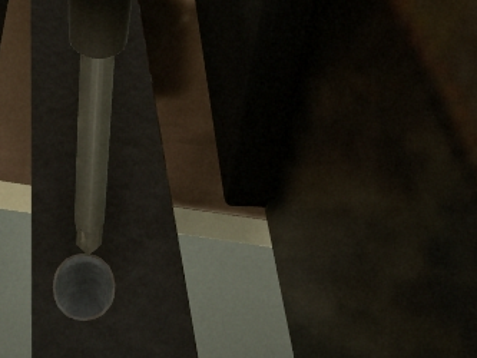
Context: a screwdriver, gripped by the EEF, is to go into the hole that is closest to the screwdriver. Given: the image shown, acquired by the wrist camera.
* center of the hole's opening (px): (84, 285)
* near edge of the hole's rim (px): (82, 318)
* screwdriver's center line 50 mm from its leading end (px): (99, 19)
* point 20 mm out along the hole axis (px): (86, 227)
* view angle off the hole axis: 24°
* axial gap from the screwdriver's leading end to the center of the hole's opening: 12.3 mm
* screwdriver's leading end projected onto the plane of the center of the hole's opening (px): (86, 286)
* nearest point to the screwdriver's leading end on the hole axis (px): (85, 251)

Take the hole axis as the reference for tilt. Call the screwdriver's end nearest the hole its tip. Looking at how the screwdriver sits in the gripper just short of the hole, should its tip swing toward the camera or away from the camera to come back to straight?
Its tip should swing 9° away from the camera.
